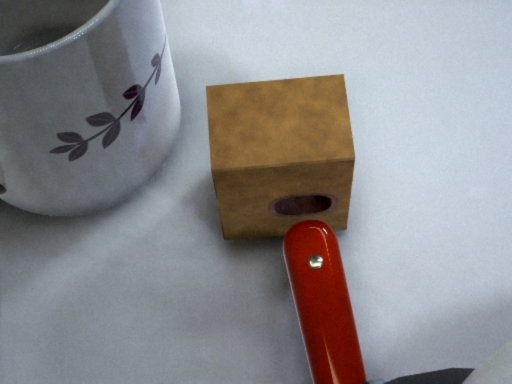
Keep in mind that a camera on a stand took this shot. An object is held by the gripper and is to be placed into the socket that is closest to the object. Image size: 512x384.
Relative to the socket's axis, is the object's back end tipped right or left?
right
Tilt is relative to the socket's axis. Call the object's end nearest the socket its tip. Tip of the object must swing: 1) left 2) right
2
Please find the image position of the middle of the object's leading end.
(305,222)
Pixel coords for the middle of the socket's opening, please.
(302,205)
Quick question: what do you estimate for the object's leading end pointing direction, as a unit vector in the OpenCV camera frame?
[-0.17, -0.88, 0.45]
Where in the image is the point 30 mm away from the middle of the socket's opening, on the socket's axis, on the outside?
(312,291)
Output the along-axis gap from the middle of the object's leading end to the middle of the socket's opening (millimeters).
6.1 mm
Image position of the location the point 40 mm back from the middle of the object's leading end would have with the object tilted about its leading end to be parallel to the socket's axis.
(318,341)
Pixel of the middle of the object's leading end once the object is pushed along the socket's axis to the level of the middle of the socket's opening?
(303,205)
